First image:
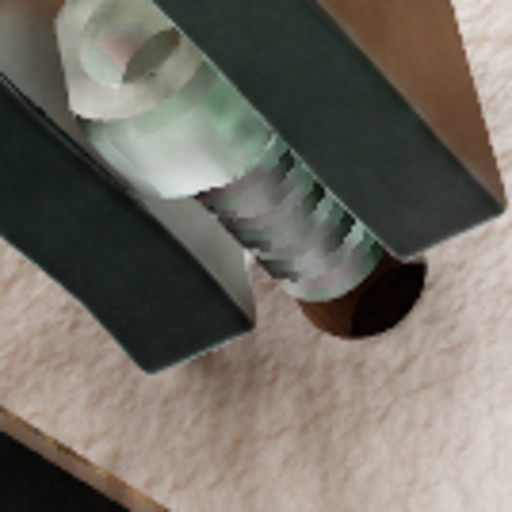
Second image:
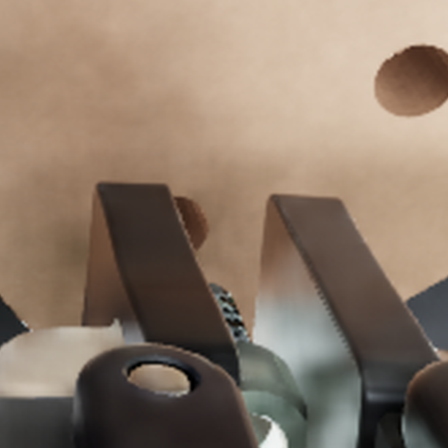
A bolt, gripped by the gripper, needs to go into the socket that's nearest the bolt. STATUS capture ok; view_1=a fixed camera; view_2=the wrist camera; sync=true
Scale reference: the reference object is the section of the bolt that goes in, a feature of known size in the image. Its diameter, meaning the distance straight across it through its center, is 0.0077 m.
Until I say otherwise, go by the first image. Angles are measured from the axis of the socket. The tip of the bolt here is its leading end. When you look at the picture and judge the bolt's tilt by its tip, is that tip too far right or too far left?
The tip is too far right.
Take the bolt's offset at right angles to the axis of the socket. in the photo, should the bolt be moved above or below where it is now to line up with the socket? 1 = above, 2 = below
1
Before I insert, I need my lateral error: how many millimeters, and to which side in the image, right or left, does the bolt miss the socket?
2 mm, right
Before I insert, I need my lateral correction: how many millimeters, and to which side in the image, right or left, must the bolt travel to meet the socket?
2 mm, left
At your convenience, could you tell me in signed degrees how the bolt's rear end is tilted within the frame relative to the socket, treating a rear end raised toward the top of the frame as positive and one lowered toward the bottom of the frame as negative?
+11°
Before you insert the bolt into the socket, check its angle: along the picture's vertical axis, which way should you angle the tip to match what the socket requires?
Up
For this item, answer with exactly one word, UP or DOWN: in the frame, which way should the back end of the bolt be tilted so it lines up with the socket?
DOWN
